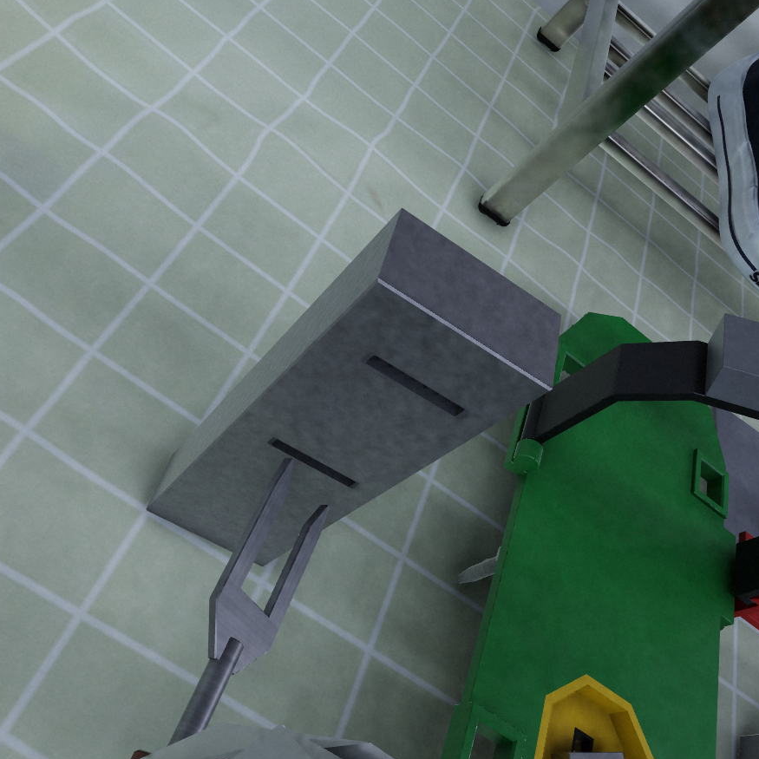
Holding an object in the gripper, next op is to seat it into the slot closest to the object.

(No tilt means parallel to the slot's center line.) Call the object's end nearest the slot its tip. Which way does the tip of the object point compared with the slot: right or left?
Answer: Right

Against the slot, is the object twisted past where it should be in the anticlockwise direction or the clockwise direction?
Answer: clockwise
